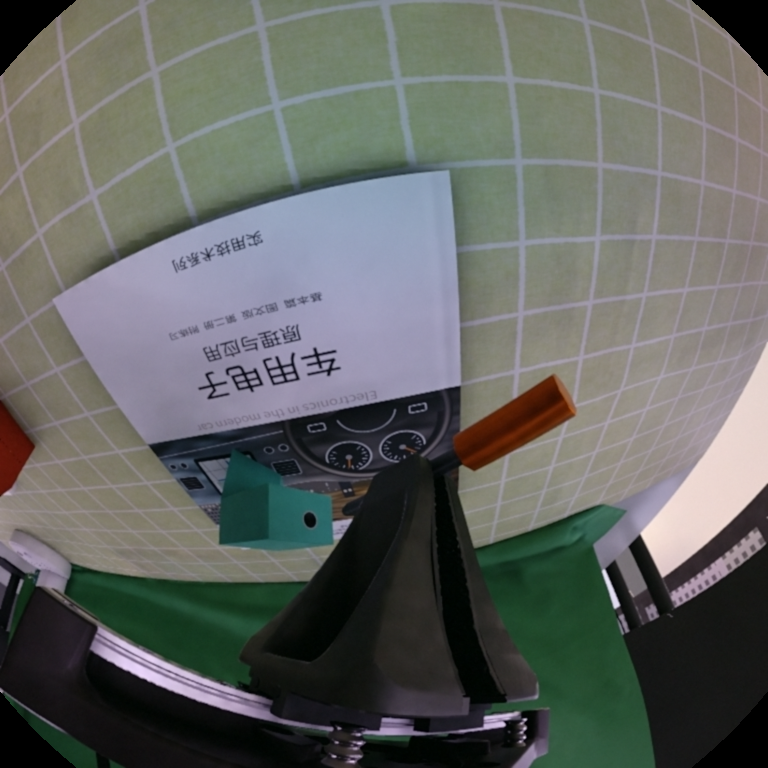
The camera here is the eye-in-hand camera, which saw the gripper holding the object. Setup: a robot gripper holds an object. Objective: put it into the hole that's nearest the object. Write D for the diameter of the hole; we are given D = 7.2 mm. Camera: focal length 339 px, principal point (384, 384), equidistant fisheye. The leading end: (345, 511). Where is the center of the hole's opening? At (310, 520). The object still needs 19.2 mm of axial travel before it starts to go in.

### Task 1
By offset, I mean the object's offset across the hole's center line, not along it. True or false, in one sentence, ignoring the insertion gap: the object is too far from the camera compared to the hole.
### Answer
True, it is too far from the camera.
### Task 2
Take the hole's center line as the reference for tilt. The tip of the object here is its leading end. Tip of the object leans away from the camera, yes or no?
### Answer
Yes
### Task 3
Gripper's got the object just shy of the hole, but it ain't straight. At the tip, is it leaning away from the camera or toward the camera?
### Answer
Away
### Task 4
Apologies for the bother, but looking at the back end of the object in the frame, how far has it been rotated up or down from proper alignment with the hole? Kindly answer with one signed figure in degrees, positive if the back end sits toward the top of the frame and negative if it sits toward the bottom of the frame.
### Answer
+7°
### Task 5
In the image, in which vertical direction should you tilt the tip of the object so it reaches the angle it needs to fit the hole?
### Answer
Up
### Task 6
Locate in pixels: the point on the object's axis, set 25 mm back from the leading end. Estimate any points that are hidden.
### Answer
(387, 492)
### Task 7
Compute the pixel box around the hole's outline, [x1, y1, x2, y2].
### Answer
[303, 512, 316, 528]
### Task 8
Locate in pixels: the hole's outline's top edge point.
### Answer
(308, 512)
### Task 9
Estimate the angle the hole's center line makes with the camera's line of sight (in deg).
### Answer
41°
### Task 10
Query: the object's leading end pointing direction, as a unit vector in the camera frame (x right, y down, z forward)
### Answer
[-0.66, 0.52, 0.54]
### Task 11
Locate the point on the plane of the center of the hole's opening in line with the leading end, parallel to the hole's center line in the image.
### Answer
(314, 518)
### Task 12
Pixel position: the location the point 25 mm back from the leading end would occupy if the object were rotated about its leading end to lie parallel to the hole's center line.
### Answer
(395, 499)
